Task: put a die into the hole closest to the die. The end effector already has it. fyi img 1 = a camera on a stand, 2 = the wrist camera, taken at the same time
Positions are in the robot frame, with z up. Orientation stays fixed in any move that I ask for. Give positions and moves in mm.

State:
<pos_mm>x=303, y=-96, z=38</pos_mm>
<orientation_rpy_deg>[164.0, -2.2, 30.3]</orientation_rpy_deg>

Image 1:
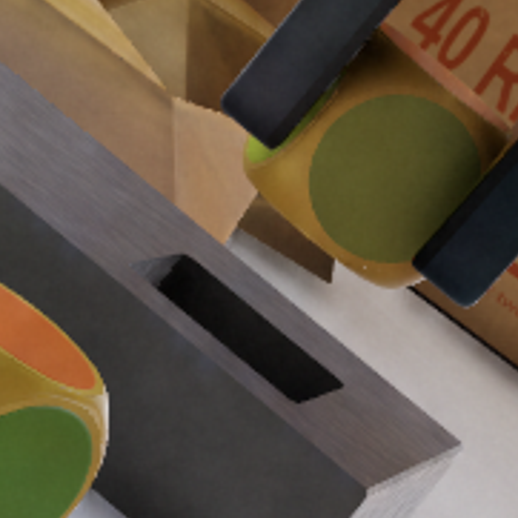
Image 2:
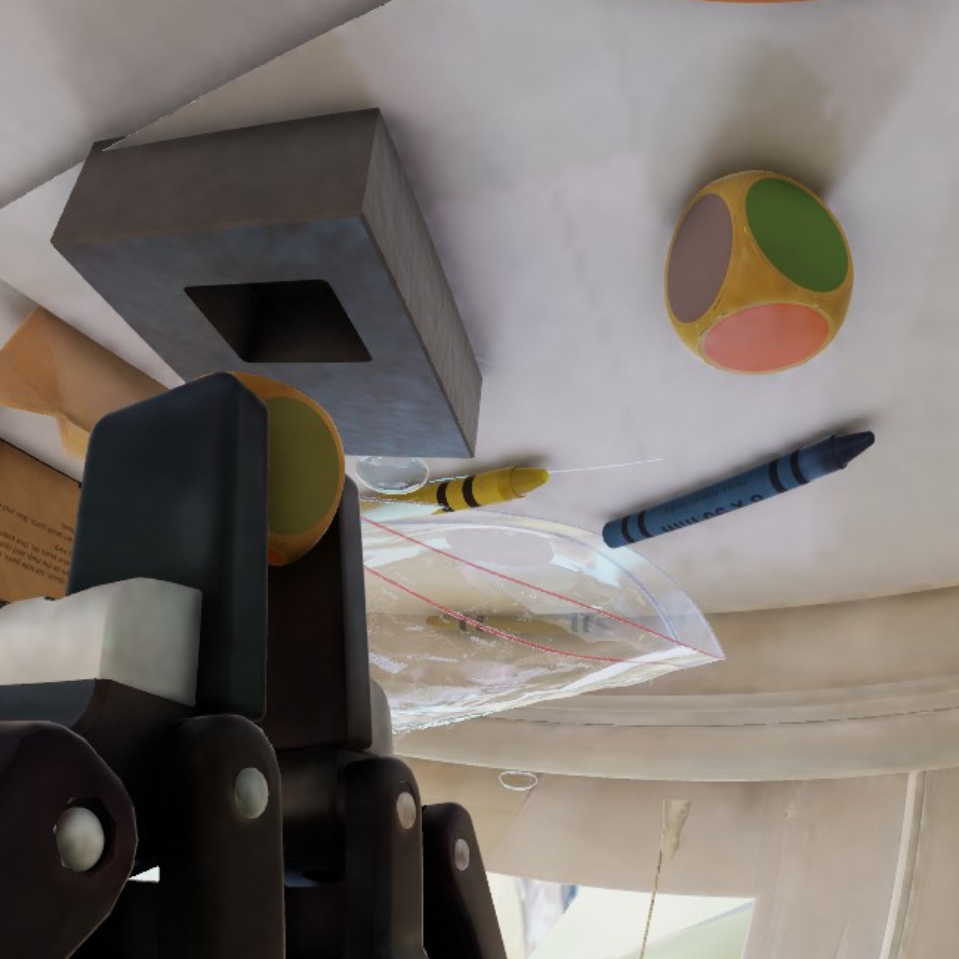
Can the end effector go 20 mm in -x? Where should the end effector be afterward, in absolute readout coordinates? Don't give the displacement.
x=283, y=-96, z=38
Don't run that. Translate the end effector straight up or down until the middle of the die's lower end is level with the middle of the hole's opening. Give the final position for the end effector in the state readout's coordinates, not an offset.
x=303, y=-96, z=26
